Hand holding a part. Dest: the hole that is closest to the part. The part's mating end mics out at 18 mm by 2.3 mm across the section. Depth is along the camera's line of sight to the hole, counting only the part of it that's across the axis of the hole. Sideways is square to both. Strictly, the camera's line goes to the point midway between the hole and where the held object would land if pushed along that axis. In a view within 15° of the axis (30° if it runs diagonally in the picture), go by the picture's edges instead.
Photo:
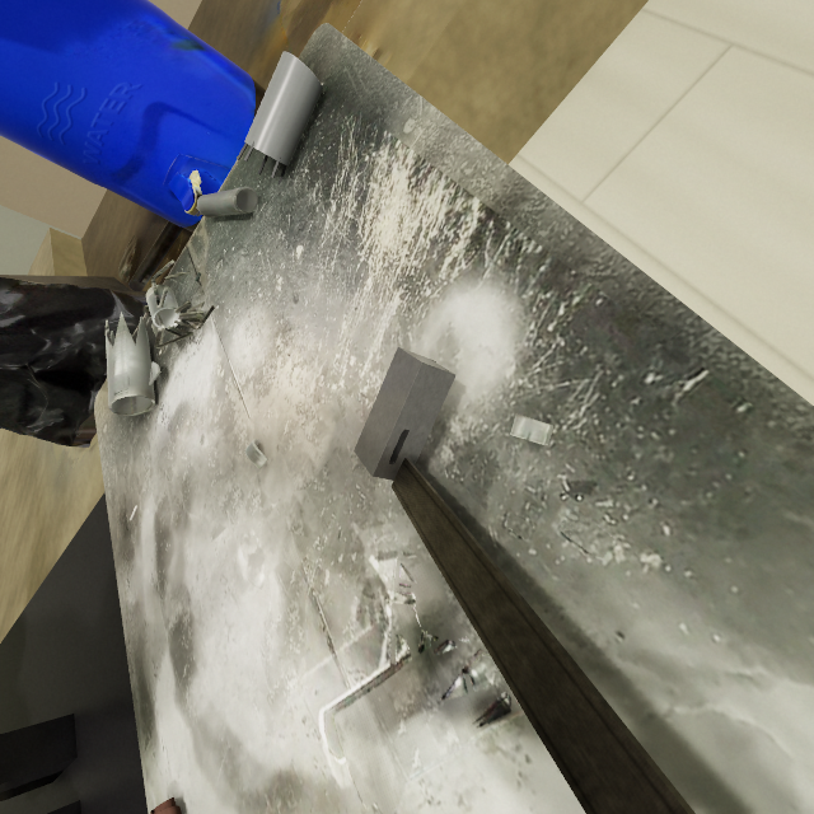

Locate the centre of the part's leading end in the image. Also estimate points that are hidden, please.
(399, 472)

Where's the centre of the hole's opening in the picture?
(398, 447)

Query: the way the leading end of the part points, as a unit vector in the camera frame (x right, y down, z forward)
[-0.36, -0.39, 0.85]

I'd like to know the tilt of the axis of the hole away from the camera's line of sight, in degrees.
36°

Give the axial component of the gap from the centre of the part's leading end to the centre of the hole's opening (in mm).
2.4 mm

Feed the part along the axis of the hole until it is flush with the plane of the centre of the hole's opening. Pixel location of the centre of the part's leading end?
(397, 470)

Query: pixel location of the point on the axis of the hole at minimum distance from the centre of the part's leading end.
(400, 449)

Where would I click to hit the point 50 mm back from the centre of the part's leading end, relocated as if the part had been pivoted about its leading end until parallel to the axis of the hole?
(448, 531)

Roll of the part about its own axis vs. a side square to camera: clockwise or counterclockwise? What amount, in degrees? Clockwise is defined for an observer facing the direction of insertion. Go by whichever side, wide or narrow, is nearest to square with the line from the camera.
Counterclockwise, 35°

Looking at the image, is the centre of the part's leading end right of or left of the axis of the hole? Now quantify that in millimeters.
Left, 8.0 mm

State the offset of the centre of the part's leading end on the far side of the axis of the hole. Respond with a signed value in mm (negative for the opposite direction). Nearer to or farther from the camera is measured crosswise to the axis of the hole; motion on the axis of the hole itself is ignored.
10.4

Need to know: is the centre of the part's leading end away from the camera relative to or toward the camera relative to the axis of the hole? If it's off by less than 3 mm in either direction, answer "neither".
Away

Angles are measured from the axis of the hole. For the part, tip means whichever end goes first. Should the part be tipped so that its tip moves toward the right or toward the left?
Its tip should move toward the left.
